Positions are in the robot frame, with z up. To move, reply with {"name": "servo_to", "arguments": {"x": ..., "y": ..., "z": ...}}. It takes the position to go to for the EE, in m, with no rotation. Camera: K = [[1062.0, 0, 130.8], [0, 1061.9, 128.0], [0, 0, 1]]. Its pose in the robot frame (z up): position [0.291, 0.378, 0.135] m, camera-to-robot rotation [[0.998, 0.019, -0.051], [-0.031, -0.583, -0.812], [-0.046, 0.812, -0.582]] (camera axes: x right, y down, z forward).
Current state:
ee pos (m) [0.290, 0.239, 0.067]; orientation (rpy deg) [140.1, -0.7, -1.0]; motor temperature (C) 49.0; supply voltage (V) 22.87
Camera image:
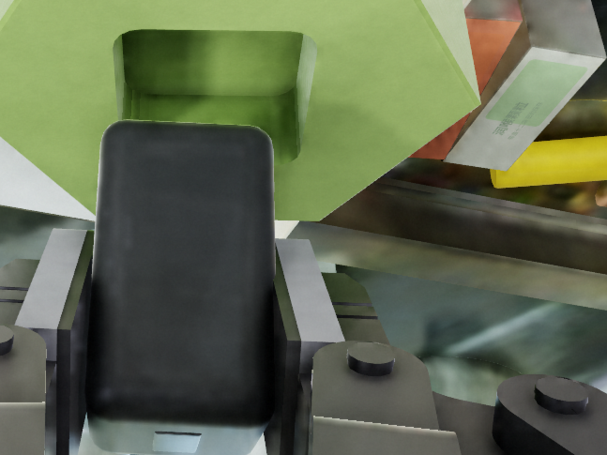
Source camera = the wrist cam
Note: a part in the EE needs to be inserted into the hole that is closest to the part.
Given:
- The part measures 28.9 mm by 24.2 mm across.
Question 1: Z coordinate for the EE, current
0.067 m
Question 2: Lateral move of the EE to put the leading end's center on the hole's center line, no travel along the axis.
{"name": "servo_to", "arguments": {"x": 0.294, "y": 0.239, "z": 0.067}}
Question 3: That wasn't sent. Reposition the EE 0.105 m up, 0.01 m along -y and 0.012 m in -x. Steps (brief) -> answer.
Now at [0.290, 0.239, 0.067]
Move by [-0.012, -0.010, 0.105]
x: 0.290 - 0.012 = 0.278
y: 0.239 - 0.010 = 0.229
z: 0.067 + 0.105 = 0.172
=> {"name": "servo_to", "arguments": {"x": 0.278, "y": 0.229, "z": 0.172}}
